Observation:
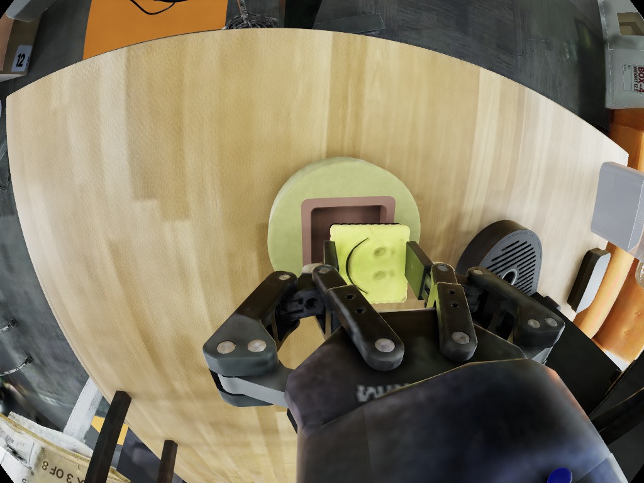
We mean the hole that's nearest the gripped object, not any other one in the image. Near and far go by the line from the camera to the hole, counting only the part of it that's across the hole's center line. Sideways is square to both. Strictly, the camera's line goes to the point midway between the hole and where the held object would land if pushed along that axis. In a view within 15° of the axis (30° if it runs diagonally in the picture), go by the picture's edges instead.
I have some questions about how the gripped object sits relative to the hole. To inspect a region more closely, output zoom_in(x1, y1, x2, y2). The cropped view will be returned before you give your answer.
zoom_in(240, 150, 430, 340)
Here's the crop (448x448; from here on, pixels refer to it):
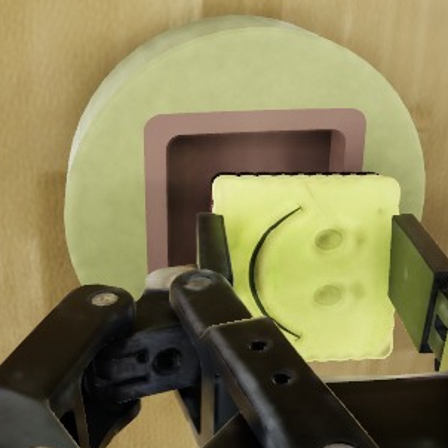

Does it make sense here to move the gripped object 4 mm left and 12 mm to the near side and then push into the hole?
Not yet. Tilt the gripped object's back end 19° to the far side, pivoting on its leading end. Then make that move, and push it straight in.

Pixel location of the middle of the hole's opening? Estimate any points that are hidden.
(255, 218)

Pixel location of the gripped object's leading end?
(295, 258)

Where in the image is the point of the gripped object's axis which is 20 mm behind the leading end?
(307, 272)

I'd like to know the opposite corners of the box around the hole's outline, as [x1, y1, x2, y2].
[165, 128, 346, 302]

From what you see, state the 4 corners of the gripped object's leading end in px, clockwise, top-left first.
(208, 171), (380, 171), (374, 338), (209, 343)

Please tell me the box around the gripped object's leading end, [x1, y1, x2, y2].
[208, 171, 380, 343]

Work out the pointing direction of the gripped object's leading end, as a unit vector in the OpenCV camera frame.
[0.00, -0.12, 0.99]

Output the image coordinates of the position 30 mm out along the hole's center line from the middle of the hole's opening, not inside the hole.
(282, 264)

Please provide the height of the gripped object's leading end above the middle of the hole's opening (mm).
12 mm

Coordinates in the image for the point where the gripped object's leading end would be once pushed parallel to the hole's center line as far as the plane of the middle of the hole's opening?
(285, 241)

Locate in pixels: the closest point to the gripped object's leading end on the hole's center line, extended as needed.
(265, 234)
